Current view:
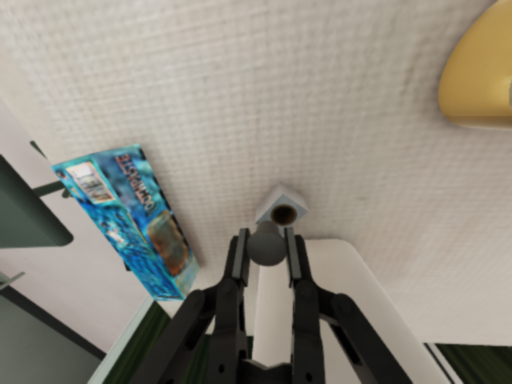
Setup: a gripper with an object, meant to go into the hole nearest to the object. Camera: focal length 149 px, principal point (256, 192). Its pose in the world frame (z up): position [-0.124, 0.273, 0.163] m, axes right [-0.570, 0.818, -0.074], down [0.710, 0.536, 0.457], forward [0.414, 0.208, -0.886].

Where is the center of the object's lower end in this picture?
(267, 230)
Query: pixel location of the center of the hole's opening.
(283, 215)
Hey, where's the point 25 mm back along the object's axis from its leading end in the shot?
(266, 248)
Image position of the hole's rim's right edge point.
(294, 214)
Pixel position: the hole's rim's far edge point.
(283, 224)
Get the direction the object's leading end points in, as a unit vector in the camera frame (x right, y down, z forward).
[0.10, -0.32, 0.94]
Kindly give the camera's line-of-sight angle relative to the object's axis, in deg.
33°
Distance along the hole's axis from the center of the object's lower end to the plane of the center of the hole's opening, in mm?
27 mm
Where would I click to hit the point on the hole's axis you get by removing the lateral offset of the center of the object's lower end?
(286, 233)
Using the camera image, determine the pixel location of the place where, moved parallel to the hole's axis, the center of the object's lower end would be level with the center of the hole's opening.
(267, 212)
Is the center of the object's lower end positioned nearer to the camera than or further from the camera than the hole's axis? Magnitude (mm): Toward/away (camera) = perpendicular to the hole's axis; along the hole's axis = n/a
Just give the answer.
Nearer, 5 mm
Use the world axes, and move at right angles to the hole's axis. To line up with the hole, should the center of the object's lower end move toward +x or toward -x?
-x
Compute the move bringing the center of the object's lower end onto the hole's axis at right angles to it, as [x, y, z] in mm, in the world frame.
[-7.5, 15.6, 0.0]
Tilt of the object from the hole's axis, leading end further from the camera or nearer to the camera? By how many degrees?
Further, 9°
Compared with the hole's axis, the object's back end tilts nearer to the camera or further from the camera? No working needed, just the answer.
Nearer
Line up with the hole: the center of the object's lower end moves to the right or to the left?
Right
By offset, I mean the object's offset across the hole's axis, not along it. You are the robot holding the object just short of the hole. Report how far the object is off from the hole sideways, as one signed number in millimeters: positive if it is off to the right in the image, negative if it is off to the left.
-17 mm
